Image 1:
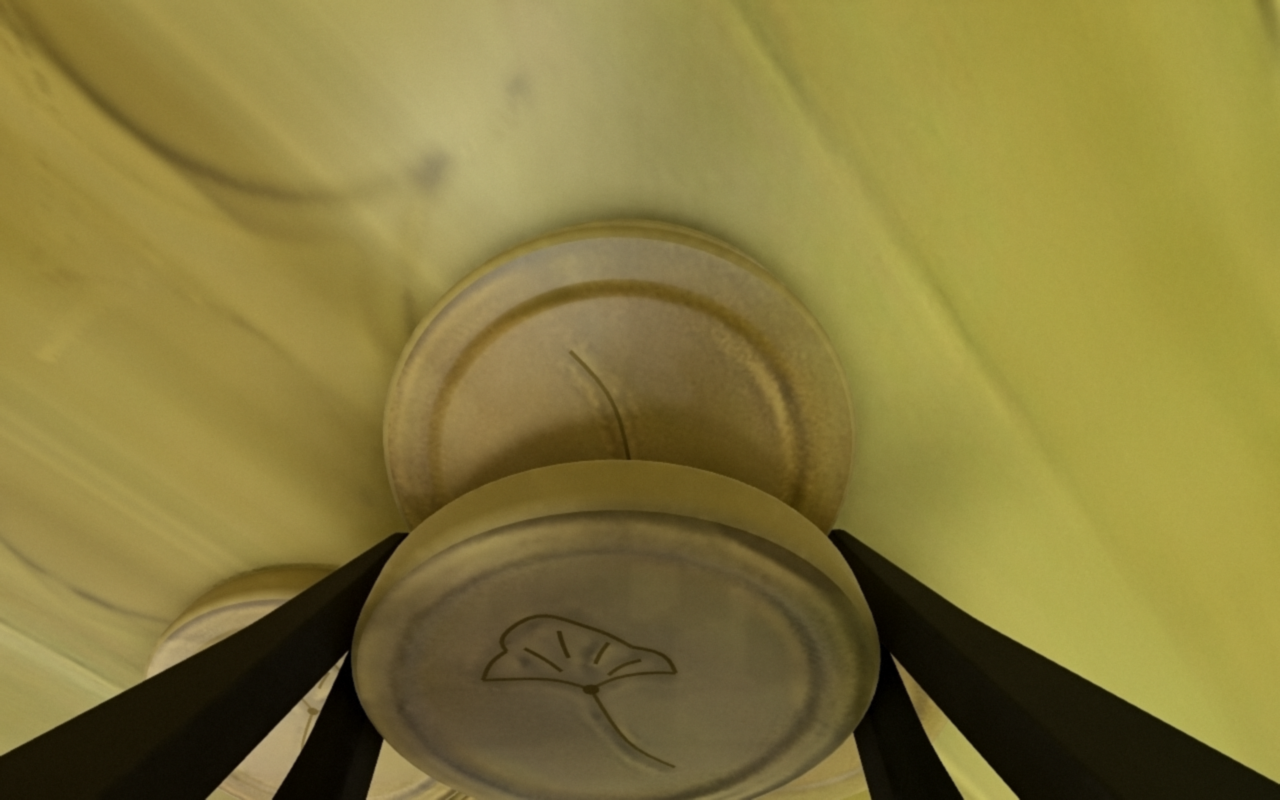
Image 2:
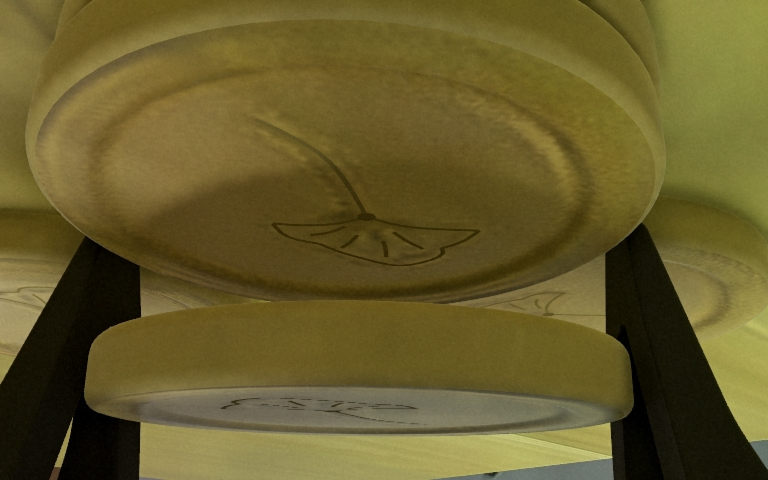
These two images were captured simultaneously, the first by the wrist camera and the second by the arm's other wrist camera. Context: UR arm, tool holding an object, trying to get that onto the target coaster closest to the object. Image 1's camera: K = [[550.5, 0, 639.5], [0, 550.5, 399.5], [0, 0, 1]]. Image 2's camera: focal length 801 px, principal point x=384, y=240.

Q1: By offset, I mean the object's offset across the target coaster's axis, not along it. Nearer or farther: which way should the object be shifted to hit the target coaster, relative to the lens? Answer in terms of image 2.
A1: Nearer

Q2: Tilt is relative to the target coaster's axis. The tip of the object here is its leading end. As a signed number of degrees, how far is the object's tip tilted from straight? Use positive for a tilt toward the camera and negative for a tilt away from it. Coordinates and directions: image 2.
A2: +6°

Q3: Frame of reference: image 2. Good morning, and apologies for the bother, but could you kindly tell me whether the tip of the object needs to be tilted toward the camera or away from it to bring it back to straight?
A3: Away

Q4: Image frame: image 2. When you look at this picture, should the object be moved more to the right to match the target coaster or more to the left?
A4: left

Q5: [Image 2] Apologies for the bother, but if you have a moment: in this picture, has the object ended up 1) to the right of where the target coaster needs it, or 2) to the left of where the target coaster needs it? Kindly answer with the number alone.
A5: 1

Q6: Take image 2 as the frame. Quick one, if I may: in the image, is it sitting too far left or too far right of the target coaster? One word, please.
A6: right
